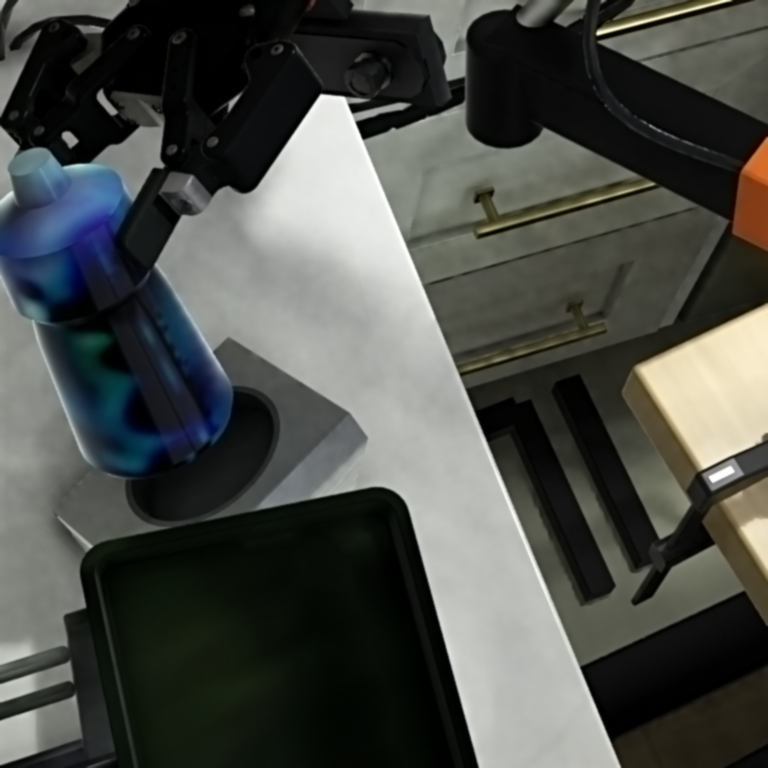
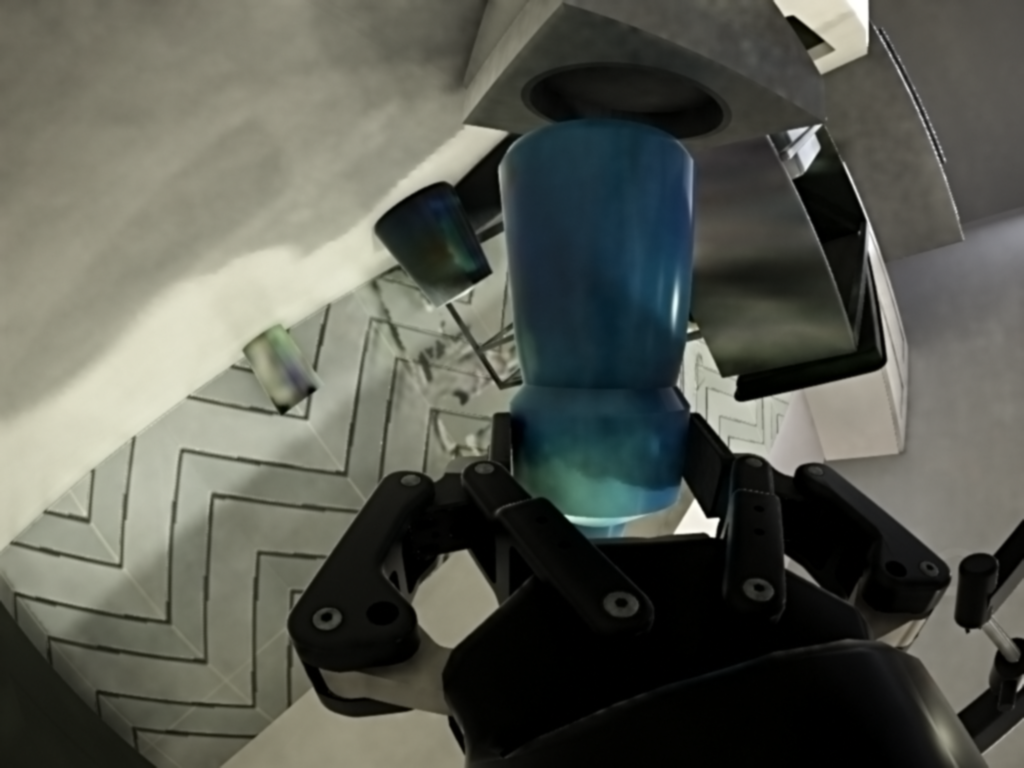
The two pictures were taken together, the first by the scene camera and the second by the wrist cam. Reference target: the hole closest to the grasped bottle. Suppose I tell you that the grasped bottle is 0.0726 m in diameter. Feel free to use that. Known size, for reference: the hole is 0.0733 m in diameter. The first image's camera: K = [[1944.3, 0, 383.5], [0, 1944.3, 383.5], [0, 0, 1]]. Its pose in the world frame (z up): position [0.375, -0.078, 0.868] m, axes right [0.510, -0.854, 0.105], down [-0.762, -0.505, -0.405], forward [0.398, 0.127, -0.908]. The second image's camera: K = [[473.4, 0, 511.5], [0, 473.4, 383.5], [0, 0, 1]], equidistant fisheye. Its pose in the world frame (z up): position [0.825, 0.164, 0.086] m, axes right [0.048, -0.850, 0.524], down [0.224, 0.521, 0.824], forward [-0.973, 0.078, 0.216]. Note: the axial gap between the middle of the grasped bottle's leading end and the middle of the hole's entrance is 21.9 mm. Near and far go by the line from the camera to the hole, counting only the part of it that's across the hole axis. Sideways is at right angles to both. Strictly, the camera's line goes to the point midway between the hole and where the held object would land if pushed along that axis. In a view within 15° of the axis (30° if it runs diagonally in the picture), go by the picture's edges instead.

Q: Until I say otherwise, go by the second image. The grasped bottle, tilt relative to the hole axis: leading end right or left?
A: Left
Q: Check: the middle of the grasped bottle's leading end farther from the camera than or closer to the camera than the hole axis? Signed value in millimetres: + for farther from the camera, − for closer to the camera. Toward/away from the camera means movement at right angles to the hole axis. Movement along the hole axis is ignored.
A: 0
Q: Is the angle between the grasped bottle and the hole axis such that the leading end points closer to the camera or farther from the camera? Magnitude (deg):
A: Farther, 8°
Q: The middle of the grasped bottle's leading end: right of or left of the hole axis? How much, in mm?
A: Left, 9 mm
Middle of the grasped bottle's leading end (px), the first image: (160, 425)
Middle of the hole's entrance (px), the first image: (201, 454)
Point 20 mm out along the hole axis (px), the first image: (179, 427)
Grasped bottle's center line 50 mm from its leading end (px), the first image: (118, 341)
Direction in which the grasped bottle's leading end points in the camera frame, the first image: [0.28, 0.73, 0.63]
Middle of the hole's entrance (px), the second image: (626, 109)
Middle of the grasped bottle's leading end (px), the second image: (597, 159)
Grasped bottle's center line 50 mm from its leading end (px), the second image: (600, 290)
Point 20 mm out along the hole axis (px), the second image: (622, 157)
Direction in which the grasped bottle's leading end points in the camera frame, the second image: [0.00, -1.00, -0.07]
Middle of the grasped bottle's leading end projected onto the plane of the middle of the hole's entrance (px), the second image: (601, 106)
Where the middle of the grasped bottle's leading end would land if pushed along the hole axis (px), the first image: (185, 455)
